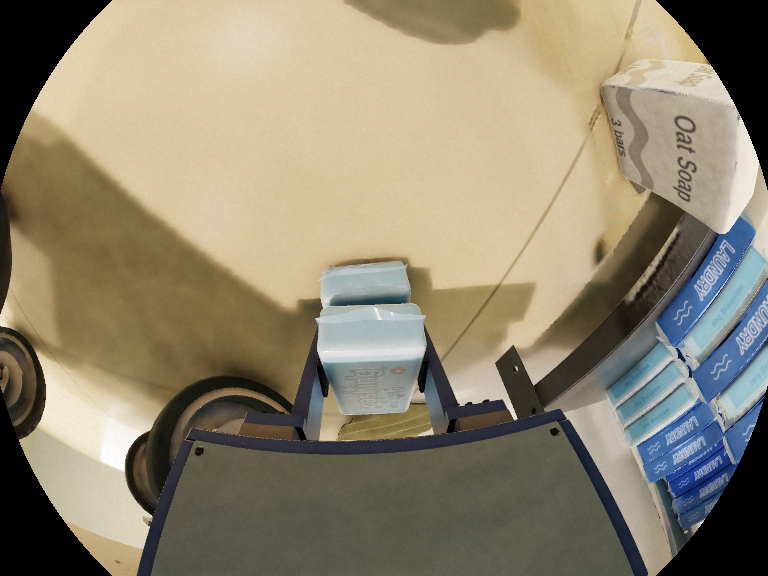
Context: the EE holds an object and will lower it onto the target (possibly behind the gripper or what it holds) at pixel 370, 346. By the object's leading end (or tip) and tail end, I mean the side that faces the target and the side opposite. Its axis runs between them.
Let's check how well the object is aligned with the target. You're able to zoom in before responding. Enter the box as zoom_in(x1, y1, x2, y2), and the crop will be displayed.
zoom_in(250, 260, 440, 450)
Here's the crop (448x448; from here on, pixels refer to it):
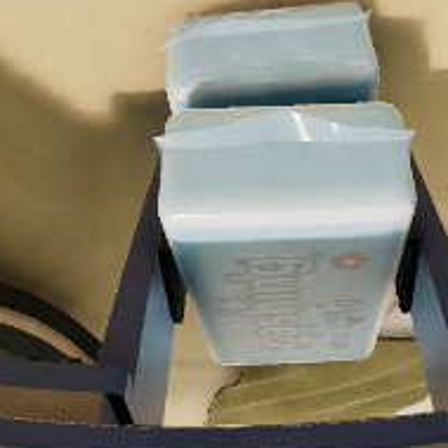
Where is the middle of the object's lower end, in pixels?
[286, 213]
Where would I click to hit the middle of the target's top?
[285, 203]
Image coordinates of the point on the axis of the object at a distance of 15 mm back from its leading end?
[288, 262]
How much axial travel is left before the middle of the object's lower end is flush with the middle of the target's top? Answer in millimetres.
5.8 mm
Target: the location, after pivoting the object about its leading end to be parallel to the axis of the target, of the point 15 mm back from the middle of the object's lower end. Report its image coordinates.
[292, 260]
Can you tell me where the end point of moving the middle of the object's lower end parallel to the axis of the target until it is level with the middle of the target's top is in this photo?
[284, 196]
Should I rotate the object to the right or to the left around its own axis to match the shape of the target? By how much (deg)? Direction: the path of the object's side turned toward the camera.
2 deg left
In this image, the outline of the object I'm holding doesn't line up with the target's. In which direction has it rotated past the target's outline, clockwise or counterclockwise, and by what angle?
Clockwise, 2°.
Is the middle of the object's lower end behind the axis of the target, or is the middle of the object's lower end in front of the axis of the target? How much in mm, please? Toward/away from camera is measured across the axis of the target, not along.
3.1 mm in front
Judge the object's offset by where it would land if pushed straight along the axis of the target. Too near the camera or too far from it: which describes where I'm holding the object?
Too near the camera.
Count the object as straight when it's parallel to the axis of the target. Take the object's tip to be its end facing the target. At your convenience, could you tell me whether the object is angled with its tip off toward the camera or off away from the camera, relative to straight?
Toward
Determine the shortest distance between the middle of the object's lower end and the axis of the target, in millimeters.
3.1
